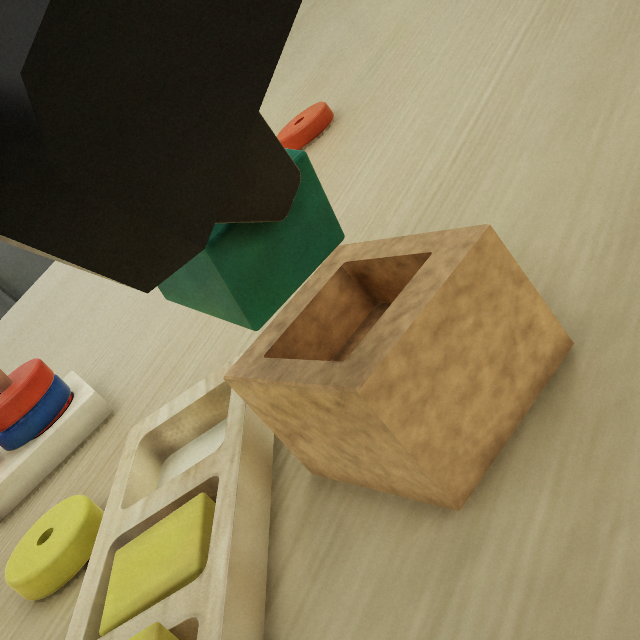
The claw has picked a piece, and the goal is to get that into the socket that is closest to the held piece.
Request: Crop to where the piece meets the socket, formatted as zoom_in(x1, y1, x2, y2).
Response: zoom_in(160, 130, 530, 500)
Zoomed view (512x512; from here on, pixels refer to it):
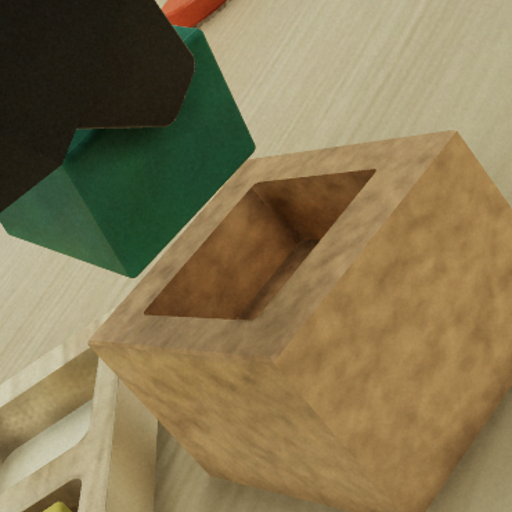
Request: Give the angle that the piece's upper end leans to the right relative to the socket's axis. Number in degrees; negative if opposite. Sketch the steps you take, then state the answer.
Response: Bottom at (131, 194)
10 mm back along its center line: (105, 149)
If it were straight, that would be at (93, 149)
The difference has a component of 10.5 px to the right
At about 6.12 px/mm, that's 10.5 / 6.12 = 1.7 mm
Its upper end leans asin(1.7 / 10) = 10° that way, so its bottom points to the left
Final answer: 10
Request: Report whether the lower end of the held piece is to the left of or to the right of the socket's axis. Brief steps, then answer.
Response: Bottom at (131, 194), socket at (255, 244)
Gap along the axis ≈ 18.8 mm
Pushed straight in, it lands at (199, 273)
Its miss has a component of 61.8 px to the left
Scale that way ≈ 5.86 px/mm
Offset = 61.8 / 5.86 = 10.5 mm
Final answer: Left
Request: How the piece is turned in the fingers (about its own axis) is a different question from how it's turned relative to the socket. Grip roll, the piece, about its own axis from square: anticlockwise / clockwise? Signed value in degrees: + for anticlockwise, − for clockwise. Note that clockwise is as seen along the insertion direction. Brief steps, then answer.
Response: Across its bottom, its midline runs from (67, 258) to (190, 133)
Square in the fingers, that would run from (67, 258) to (190, 133)
So it's rolled about 0°
Final answer: 0
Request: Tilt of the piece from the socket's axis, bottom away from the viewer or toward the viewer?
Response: Away
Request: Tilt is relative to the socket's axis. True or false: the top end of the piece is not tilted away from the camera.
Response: True
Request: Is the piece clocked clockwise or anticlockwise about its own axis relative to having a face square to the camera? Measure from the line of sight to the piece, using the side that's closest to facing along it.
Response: Anticlockwise
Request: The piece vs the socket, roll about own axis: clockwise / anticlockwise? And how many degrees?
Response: 0 deg
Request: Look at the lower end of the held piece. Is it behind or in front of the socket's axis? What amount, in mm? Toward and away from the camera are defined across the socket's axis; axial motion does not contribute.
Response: Behind, 6.2 mm
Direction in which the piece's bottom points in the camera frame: [0.37, 0.70, 0.61]
